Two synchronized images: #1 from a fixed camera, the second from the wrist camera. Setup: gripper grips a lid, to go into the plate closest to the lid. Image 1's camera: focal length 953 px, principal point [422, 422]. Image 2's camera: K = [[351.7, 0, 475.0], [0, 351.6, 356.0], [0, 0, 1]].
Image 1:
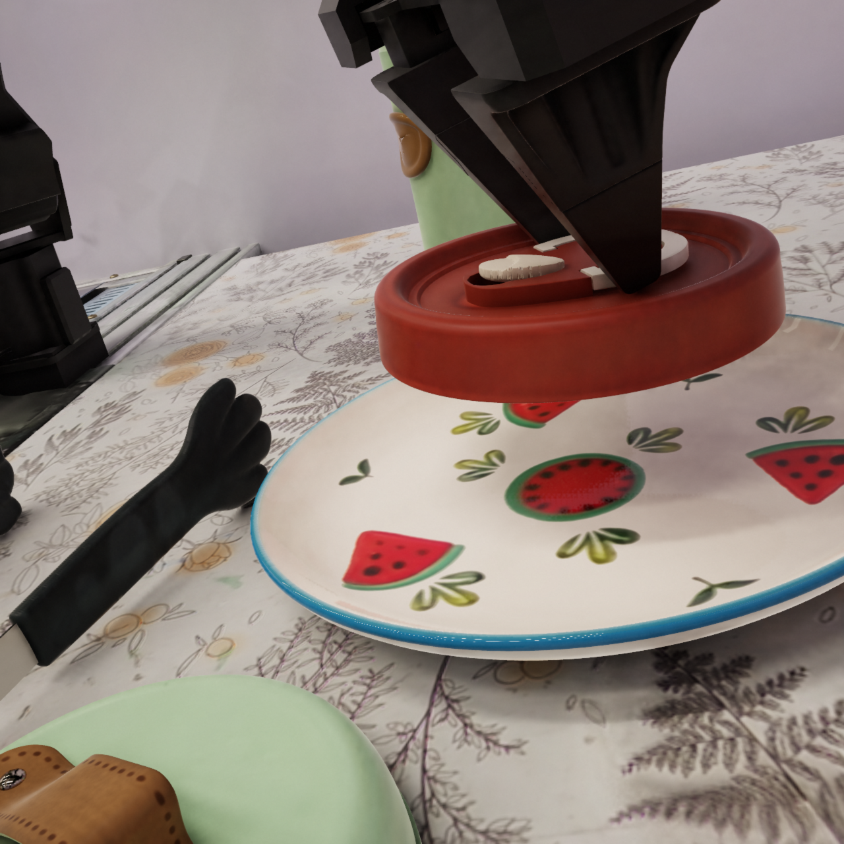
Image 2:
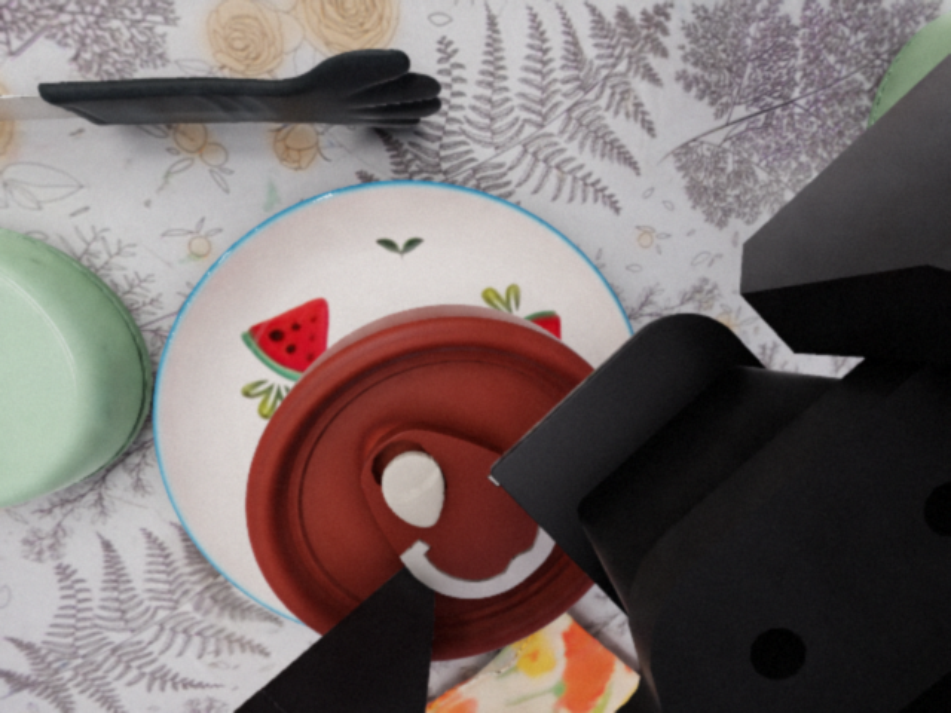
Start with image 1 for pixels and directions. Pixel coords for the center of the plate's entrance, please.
[579, 428]
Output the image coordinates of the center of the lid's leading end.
[574, 322]
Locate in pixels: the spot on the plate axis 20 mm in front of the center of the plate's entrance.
[568, 367]
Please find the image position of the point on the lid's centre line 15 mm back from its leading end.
[569, 273]
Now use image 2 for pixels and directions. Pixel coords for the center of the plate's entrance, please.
[424, 439]
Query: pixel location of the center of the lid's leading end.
[452, 475]
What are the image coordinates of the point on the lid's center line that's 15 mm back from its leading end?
[457, 503]
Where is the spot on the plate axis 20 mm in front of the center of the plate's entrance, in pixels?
[424, 461]
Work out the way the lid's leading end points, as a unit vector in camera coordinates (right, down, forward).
[-0.16, -0.25, 0.96]
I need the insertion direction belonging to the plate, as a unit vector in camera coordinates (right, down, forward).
[-0.14, -0.18, 0.97]
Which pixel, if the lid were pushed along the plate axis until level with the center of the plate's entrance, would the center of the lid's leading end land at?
[446, 438]
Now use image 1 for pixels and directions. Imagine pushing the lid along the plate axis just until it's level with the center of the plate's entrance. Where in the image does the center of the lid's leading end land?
[591, 414]
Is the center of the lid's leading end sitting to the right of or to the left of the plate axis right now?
Right
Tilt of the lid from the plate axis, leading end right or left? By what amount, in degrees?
4° left
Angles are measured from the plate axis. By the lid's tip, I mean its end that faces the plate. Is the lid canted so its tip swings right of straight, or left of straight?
Left
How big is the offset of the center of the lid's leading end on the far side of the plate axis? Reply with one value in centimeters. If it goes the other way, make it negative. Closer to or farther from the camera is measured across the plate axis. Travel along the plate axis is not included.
+0.85
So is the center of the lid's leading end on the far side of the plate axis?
Yes
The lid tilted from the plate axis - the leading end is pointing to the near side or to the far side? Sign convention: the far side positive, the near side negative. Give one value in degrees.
+1
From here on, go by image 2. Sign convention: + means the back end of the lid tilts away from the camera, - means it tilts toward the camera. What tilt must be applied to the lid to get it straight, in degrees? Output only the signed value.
-4
